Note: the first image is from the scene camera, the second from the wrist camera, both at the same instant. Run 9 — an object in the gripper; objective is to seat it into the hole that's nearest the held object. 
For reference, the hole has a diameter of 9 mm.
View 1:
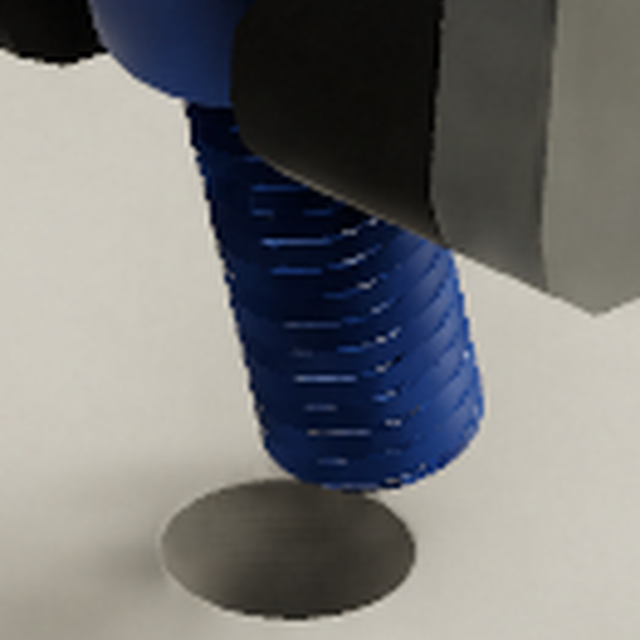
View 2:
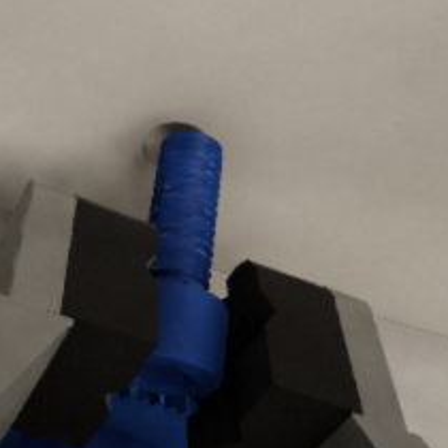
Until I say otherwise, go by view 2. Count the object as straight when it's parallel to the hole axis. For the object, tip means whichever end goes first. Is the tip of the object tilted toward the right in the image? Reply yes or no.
yes
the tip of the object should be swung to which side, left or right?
left
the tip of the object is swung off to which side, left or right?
right
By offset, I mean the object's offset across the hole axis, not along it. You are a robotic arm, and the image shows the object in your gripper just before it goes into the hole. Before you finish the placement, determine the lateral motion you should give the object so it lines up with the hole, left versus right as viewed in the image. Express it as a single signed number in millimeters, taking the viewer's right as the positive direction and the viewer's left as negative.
-2 mm
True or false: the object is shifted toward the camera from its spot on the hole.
True
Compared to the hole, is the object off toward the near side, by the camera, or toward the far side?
Toward the near side, 3 mm.
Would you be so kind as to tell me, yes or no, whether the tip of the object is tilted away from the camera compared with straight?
No
